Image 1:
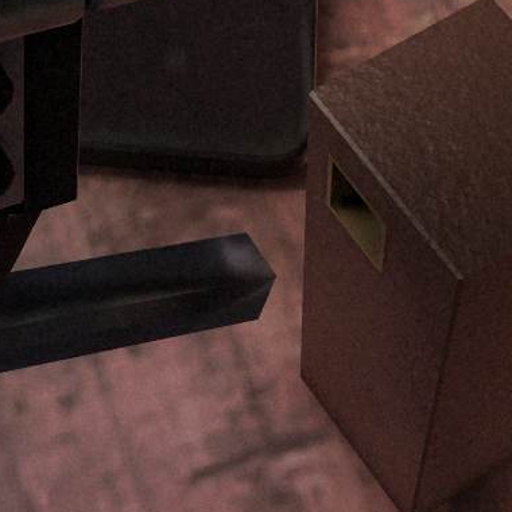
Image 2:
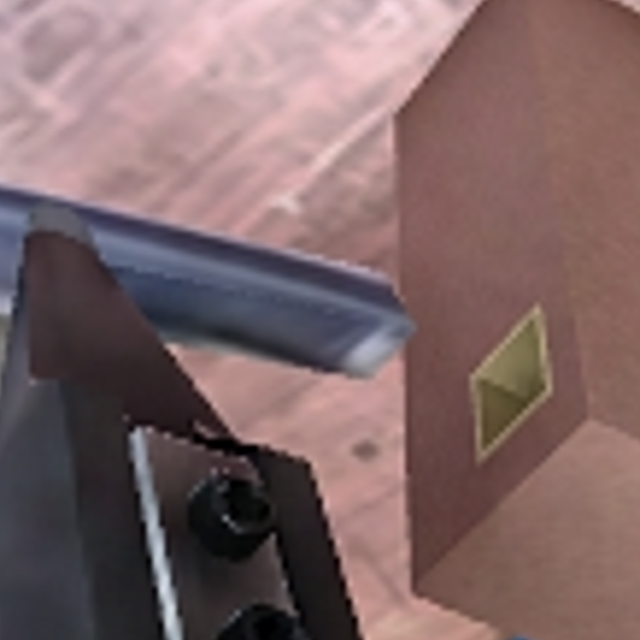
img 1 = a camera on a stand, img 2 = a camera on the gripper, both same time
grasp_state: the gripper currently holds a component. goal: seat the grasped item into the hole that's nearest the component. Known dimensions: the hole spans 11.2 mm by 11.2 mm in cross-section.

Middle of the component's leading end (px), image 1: (252, 275)
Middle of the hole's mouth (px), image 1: (355, 214)
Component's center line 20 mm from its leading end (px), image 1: (113, 302)
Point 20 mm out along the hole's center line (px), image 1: (226, 289)
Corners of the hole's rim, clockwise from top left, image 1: (332, 161), (382, 224), (377, 266), (330, 205)
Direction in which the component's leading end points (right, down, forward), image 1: [0.79, -0.14, 0.60]
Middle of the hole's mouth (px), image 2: (509, 382)
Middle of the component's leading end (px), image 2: (377, 326)
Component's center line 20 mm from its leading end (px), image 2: (231, 296)
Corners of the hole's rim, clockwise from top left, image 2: (535, 313), (545, 389), (482, 452), (476, 376)
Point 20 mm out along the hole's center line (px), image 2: (347, 310)
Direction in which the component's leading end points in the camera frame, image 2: [0.79, 0.18, 0.58]
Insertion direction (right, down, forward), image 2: [0.89, 0.39, 0.22]
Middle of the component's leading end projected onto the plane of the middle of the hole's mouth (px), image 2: (508, 384)
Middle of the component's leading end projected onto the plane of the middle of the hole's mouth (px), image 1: (356, 215)
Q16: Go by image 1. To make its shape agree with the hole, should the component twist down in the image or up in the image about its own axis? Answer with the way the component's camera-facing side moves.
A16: Down
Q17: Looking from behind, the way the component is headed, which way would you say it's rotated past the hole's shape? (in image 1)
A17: Counterclockwise.
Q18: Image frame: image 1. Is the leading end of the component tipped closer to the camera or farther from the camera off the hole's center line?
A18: Farther
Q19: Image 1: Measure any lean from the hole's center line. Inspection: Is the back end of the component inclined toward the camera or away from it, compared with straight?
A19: The back end is inclined 19° toward the camera.
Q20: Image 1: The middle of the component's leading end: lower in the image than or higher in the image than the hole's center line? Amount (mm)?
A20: 0 mm
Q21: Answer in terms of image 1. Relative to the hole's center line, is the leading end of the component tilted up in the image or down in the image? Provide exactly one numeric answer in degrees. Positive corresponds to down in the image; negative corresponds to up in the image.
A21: +17
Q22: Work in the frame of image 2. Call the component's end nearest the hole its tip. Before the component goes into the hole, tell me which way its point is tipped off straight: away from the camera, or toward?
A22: Away
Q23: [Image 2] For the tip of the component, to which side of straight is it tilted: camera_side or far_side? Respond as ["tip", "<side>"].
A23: ["tip", "far_side"]
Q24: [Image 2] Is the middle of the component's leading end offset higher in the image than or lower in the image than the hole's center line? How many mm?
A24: 0 mm
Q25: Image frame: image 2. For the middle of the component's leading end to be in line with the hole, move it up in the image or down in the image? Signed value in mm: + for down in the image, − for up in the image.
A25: 0
